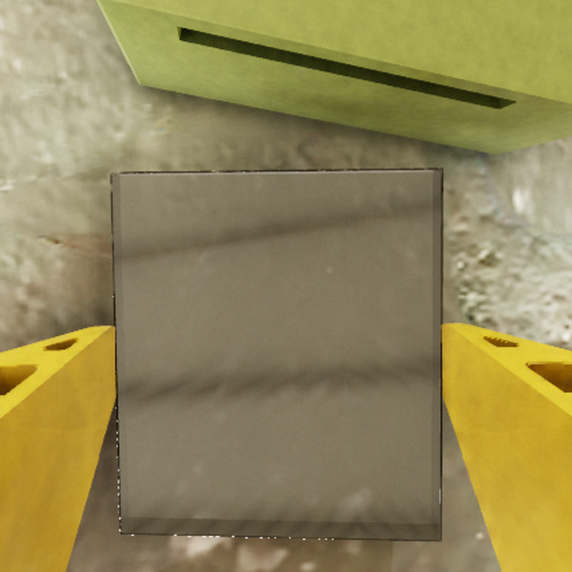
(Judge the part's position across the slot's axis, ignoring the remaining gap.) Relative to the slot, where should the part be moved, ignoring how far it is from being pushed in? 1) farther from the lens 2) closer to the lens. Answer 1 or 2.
2

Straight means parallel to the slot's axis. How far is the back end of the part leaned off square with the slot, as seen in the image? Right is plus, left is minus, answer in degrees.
8.6°

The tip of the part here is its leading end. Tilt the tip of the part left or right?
Right

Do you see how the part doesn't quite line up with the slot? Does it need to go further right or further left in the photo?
It needs to go further right.

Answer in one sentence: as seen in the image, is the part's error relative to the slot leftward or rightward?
Its error is leftward.

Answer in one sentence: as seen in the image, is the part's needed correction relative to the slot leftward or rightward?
Its needed correction is rightward.

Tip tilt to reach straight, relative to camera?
4.3° away from the camera.

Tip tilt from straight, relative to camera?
4.3° toward the camera.
